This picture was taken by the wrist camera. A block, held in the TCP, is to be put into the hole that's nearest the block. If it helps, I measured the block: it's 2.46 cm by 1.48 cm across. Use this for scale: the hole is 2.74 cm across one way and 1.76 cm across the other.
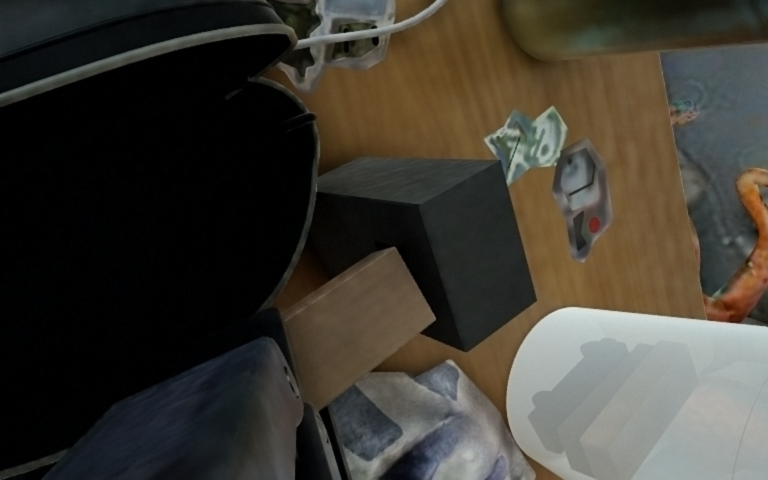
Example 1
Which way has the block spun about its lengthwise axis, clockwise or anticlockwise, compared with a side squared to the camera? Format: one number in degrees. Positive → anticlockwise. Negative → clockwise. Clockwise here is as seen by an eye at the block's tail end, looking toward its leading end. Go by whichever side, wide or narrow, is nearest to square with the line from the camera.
-13
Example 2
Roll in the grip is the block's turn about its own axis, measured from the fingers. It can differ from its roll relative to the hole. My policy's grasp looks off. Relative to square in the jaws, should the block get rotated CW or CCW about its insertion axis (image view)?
CW
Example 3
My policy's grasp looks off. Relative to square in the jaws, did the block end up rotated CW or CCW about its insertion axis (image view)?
CCW
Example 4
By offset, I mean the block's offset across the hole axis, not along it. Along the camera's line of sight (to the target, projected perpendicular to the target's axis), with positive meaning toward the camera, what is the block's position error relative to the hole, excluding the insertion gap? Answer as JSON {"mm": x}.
{"mm": 14.2}
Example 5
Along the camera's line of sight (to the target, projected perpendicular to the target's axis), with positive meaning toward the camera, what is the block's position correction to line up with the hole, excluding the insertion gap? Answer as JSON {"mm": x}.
{"mm": -14.2}
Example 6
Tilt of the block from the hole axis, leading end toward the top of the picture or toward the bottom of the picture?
up
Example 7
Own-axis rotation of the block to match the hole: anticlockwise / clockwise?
clockwise
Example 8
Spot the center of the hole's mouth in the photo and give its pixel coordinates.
[401, 282]
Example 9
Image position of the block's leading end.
[404, 284]
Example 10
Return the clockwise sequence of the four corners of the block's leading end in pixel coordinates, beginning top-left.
[372, 252], [395, 245], [437, 319], [411, 320]
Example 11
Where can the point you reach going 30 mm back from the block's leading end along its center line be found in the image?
[324, 342]
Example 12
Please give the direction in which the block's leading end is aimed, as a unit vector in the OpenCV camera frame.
[0.74, -0.48, 0.47]
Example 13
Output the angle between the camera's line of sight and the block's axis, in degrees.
63°
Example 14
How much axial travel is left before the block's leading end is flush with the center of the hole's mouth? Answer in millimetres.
6.9 mm
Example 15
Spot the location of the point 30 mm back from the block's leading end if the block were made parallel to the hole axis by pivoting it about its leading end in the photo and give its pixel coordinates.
[320, 337]
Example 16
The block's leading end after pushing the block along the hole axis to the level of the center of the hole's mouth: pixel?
[421, 273]
